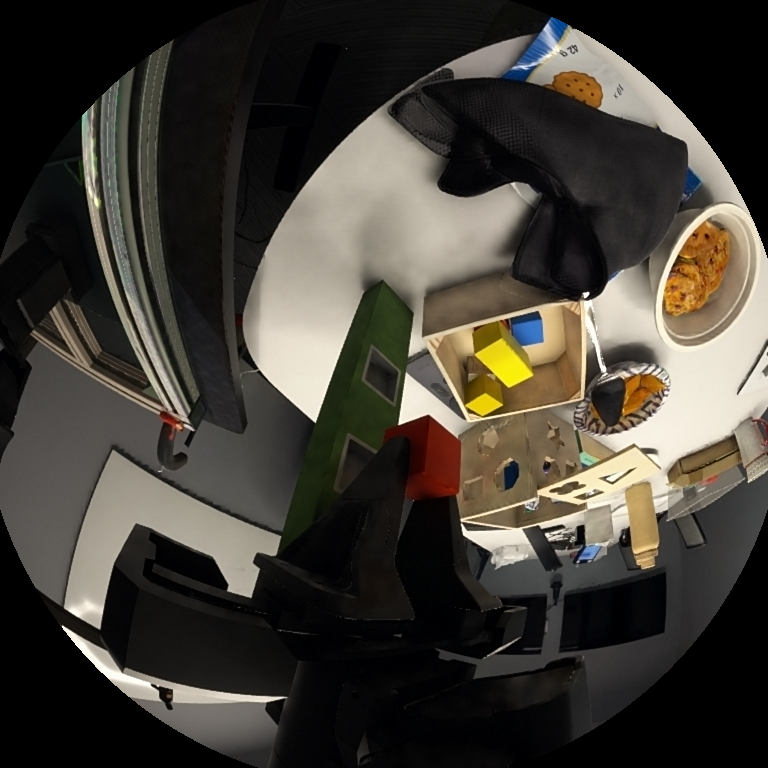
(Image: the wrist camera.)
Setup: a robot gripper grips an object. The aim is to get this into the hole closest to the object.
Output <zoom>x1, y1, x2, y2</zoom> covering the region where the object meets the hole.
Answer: <zoom>320, 370, 500, 550</zoom>
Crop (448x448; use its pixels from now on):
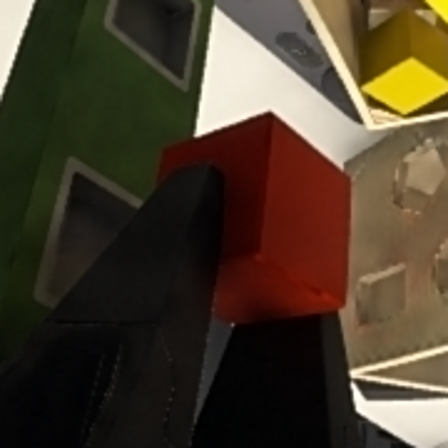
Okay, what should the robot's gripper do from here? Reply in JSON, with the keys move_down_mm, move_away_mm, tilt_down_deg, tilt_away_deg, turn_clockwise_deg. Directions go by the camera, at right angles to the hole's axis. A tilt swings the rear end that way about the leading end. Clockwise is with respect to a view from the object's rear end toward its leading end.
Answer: {"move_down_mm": -0.1, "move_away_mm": 1.7, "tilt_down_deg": 2, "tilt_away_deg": 2, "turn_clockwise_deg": -2}
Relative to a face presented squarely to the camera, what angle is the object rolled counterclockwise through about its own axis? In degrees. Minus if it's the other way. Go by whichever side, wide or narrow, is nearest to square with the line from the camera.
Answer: -32
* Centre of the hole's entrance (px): (107, 253)
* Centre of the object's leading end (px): (196, 239)
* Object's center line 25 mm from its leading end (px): (301, 214)
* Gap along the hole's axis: 27.3 mm
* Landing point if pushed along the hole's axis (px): (101, 255)
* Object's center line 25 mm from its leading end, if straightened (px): (305, 217)
